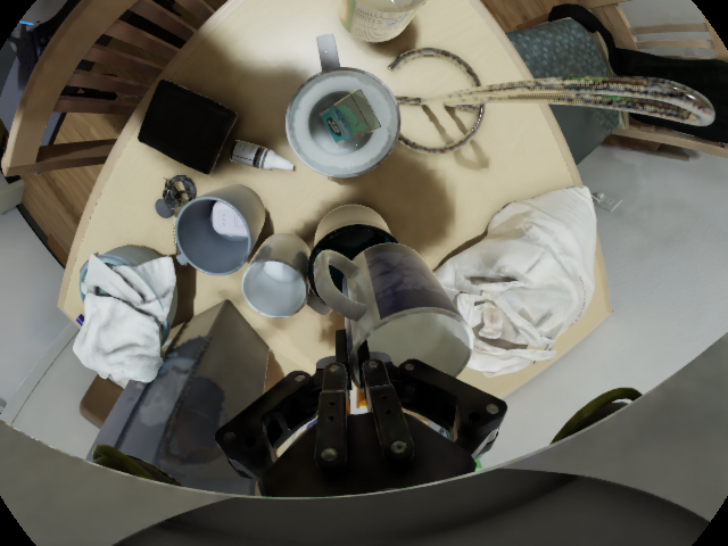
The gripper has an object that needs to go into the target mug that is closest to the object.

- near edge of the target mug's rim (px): (347, 230)
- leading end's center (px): (386, 283)
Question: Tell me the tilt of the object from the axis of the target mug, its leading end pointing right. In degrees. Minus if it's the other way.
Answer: -1
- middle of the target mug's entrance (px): (357, 272)
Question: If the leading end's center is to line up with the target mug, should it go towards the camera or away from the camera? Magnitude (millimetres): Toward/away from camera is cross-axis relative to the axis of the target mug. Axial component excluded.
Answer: away, 12.9 mm
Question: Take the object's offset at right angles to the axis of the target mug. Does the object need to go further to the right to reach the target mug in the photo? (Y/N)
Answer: N
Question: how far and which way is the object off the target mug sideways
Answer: 23.6 mm right
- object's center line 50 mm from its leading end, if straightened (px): (397, 319)
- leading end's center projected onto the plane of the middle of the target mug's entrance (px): (378, 256)
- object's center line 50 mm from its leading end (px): (398, 319)
